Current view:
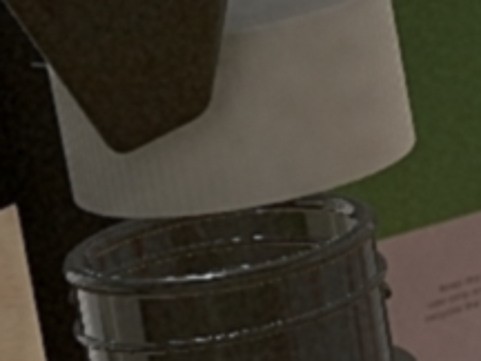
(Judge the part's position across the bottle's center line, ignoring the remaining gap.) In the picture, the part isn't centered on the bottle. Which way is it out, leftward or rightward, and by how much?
Rightward, 3.9 mm
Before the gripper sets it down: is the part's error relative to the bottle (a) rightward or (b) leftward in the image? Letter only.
a
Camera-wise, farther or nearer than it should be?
Farther
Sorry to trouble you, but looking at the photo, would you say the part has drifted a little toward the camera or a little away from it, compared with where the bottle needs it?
away
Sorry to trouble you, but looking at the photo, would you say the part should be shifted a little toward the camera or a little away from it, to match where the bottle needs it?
toward
